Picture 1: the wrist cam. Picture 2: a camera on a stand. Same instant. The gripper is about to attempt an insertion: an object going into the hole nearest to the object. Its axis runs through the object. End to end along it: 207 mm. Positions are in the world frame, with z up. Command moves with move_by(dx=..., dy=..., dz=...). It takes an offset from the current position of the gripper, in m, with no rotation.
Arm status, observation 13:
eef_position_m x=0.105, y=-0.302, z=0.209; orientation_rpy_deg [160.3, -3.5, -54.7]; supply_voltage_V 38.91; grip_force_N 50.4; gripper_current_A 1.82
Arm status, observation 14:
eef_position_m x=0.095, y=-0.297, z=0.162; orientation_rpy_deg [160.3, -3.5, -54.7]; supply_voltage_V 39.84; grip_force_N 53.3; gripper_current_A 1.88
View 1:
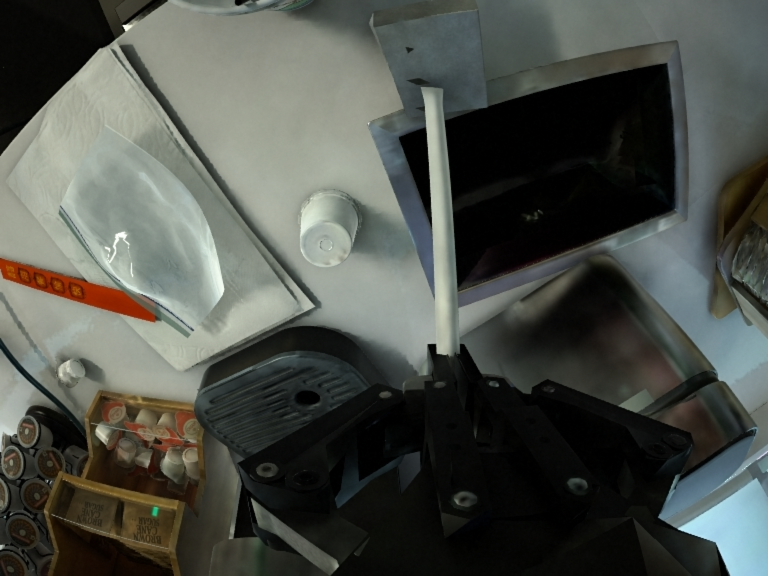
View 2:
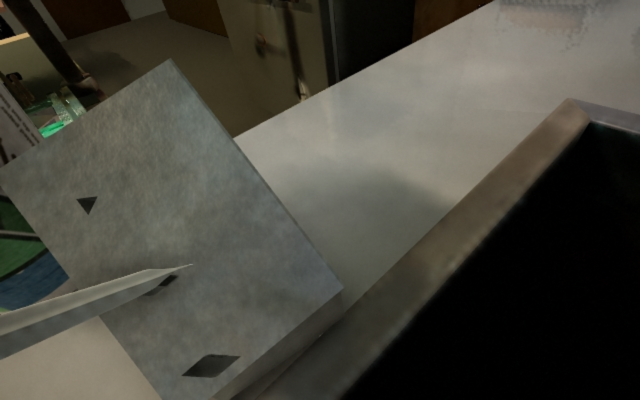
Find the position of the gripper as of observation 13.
x=0.105, y=-0.302, z=0.209
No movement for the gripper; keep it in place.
move_by(dx=0.000, dy=0.000, dz=0.000)
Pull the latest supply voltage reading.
39.84 V
